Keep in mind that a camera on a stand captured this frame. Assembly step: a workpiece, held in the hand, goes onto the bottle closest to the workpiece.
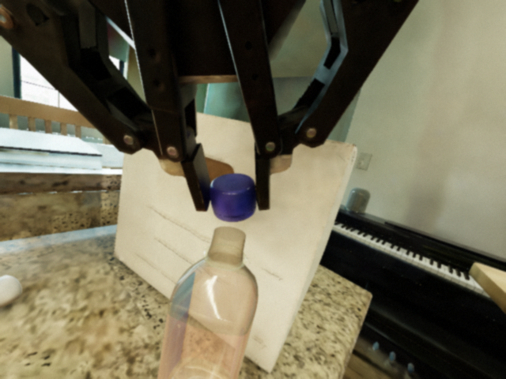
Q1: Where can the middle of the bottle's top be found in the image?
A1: [230, 233]
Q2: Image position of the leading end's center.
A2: [235, 209]
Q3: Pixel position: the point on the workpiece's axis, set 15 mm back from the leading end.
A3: [233, 190]
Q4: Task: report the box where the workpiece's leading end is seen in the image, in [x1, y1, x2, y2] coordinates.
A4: [213, 197, 256, 222]
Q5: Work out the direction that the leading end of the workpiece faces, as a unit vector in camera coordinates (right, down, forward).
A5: [0.04, 0.87, 0.50]
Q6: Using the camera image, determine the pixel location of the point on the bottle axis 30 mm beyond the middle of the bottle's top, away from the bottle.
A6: [238, 193]
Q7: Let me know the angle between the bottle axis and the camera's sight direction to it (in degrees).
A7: 64.0
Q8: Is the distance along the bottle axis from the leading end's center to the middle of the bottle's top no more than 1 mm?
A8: No
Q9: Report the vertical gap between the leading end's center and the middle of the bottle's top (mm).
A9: 18.4
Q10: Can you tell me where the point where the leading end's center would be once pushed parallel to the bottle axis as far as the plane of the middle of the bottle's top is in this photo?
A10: [230, 233]
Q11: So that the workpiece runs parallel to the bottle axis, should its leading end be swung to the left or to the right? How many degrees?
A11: 14.4 degrees left
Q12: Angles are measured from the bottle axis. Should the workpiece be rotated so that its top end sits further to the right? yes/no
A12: yes
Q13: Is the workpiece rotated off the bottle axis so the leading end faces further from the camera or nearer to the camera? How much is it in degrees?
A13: 17.1 degrees further
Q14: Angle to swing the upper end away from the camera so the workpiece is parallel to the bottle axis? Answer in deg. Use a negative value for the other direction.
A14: 17.1
